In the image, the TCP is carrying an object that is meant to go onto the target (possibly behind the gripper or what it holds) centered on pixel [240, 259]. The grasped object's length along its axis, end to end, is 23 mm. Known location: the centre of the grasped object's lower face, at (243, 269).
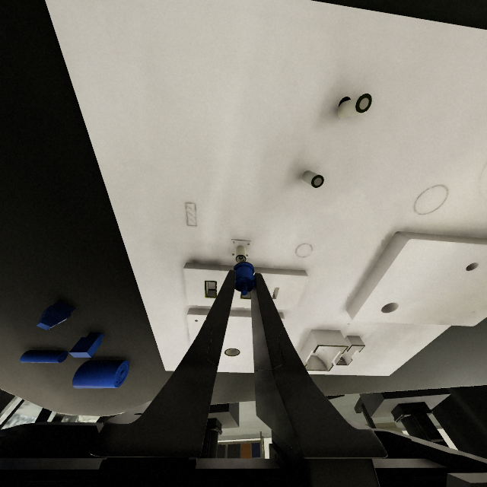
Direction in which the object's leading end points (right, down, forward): [-0.02, -0.51, 0.86]
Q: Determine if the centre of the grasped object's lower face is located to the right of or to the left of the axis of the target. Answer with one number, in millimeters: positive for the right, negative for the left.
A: +2
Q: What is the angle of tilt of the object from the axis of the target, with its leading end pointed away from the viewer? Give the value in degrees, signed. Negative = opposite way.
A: 0
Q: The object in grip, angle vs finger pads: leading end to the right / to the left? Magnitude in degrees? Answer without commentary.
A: 0°
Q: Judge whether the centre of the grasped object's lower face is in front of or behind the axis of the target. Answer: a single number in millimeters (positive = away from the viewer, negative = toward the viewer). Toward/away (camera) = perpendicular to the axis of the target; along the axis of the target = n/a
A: -3
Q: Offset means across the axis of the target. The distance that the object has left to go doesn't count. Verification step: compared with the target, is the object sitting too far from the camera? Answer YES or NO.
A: NO
